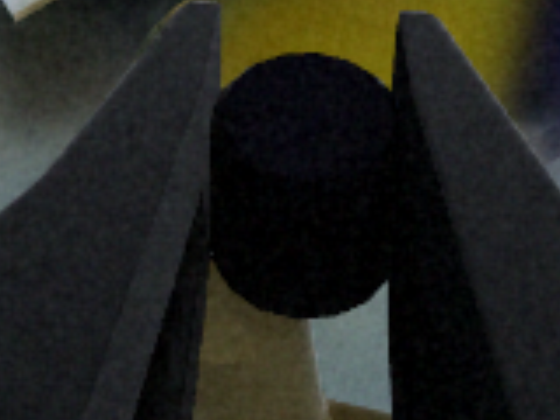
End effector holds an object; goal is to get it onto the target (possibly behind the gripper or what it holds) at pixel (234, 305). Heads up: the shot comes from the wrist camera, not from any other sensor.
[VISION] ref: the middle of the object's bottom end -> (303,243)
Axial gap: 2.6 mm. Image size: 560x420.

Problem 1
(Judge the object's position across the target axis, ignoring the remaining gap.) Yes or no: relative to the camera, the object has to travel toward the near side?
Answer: Yes

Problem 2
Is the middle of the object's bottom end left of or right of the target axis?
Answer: Right

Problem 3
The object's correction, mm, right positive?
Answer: -6.2 mm

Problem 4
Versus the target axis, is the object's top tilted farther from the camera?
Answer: No

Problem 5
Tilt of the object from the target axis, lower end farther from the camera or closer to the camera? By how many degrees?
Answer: Farther, 9°

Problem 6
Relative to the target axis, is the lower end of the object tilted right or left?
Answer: Left
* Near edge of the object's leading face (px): (317,324)
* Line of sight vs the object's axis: 41°
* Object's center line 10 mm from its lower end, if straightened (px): (286,139)
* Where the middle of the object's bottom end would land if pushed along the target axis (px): (307,269)
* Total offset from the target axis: 6.6 mm
